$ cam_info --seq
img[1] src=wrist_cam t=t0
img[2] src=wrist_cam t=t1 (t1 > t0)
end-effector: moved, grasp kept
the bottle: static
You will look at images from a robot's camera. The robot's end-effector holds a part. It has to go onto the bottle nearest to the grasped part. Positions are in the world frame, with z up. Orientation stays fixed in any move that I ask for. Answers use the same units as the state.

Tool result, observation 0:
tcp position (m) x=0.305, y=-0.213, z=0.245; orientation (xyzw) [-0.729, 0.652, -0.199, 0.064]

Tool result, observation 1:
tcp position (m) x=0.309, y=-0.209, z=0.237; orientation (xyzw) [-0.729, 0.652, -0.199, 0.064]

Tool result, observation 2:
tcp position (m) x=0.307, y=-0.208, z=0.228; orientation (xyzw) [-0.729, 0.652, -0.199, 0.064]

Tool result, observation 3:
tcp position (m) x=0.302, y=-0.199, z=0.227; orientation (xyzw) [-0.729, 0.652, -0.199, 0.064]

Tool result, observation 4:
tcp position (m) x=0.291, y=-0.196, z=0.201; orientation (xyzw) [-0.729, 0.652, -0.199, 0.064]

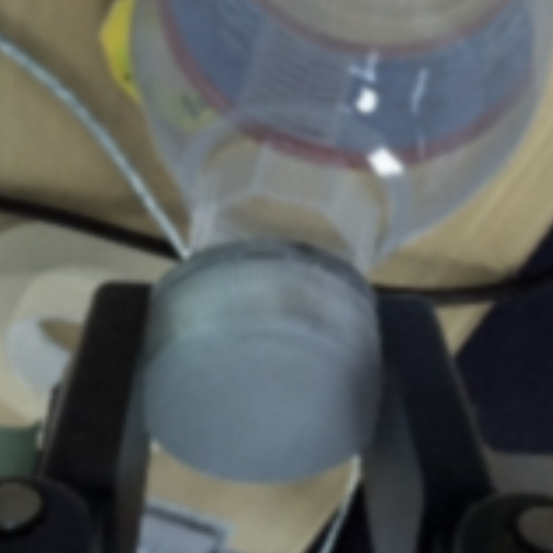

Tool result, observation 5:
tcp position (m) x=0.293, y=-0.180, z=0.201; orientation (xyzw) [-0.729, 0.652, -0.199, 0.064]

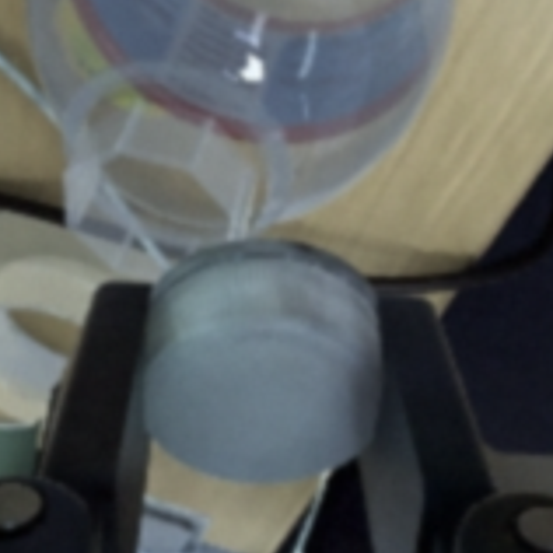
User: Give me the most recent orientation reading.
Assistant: [-0.729, 0.652, -0.199, 0.064]
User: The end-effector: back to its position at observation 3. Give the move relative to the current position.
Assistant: x=0.009, y=-0.019, z=0.026
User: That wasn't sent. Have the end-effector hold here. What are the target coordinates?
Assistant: x=0.293, y=-0.180, z=0.201
